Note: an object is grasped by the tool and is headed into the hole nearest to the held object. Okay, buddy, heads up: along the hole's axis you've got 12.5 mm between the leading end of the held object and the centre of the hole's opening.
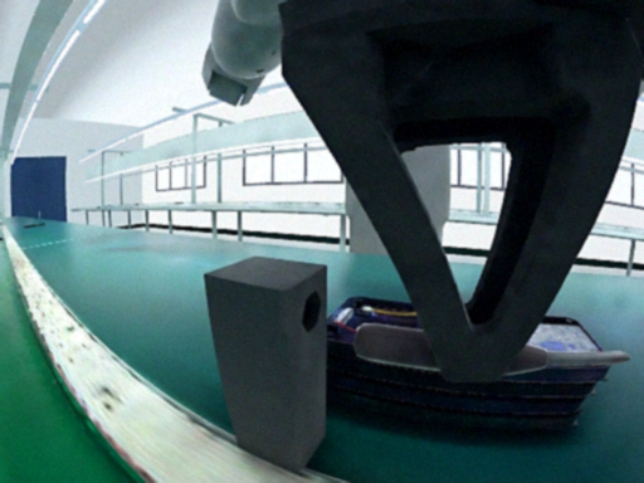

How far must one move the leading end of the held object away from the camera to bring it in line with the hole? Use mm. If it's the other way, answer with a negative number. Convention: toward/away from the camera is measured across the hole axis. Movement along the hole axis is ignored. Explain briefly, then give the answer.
Leading end at (356, 339), hole at (312, 311)
Gap along the axis ≈ 12.5 mm
Pushed straight in, it lands at (315, 330)
Its miss has a component of 7.2 px further from the camera
Scale that way ≈ 1.4 px/mm
Offset = 7.2 / 1.4 = 5.1 mm
=> -5.1
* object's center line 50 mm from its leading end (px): (535, 358)
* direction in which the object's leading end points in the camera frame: [-0.92, -0.08, 0.39]
